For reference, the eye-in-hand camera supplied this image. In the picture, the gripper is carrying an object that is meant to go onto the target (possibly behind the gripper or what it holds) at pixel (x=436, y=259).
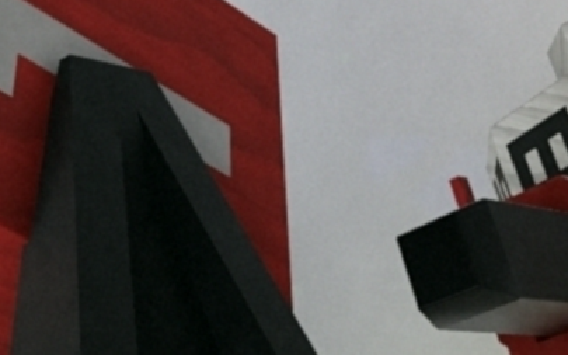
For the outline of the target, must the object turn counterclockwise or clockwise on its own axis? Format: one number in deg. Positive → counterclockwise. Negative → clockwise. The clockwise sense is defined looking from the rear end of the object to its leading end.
-5
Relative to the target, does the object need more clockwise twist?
Yes.
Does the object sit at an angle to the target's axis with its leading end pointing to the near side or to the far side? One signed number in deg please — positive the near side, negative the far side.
6
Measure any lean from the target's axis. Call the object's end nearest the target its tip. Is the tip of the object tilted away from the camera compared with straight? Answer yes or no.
no
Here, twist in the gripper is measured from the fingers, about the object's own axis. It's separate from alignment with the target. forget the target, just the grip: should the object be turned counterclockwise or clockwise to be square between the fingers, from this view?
clockwise
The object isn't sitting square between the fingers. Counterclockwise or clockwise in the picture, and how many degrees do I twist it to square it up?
Clockwise, 5°
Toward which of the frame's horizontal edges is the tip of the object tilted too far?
Toward the bottom edge
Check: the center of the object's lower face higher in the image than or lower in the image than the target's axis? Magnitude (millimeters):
1.6 mm higher
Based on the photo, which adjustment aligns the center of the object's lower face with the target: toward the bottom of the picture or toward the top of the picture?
down
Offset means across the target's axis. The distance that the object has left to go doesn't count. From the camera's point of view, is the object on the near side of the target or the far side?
The far side.
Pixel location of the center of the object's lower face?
(220, 218)
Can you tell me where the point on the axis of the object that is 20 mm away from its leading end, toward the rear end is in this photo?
(80, 140)
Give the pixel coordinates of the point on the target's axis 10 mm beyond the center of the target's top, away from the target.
(384, 253)
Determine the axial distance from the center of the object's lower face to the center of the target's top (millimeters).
28.1
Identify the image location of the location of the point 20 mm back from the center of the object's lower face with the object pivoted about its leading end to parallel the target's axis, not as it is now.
(79, 200)
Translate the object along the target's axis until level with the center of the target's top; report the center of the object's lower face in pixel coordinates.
(380, 239)
